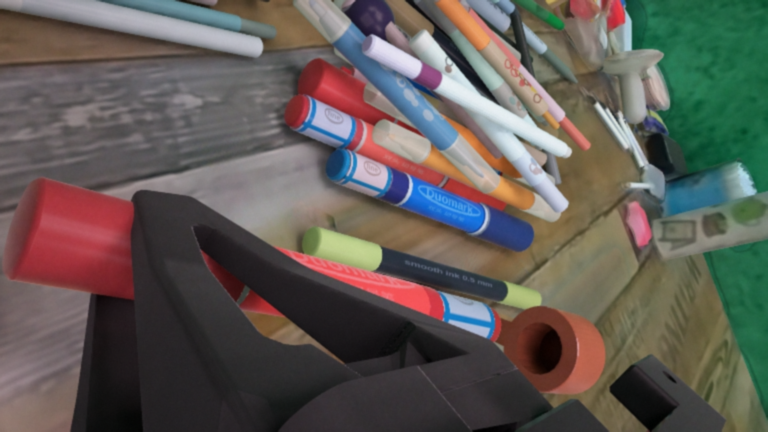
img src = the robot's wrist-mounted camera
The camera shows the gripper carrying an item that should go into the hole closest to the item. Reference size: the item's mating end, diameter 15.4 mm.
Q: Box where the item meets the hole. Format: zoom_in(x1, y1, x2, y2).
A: zoom_in(370, 230, 570, 430)
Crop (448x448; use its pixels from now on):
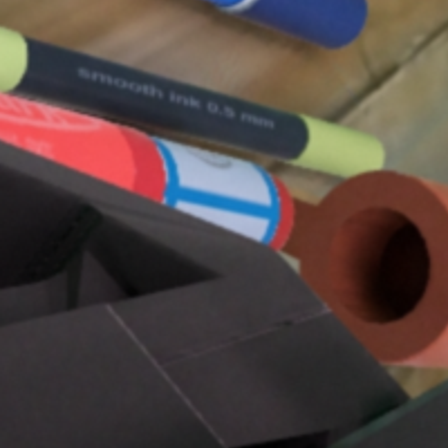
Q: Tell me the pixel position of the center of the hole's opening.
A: (377, 264)
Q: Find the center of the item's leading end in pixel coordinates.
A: (260, 216)
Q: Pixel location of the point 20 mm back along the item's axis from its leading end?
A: (180, 198)
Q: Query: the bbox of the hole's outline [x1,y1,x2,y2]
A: [328, 207, 429, 323]
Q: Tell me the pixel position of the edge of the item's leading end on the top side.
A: (267, 171)
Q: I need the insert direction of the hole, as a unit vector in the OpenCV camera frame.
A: [0.71, 0.24, 0.66]
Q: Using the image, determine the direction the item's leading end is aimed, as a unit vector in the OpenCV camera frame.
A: [0.71, 0.25, 0.65]
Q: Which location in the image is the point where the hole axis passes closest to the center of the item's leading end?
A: (256, 244)
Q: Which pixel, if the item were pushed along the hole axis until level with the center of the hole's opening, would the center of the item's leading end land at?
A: (381, 239)
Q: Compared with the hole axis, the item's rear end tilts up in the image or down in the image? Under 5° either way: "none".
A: none
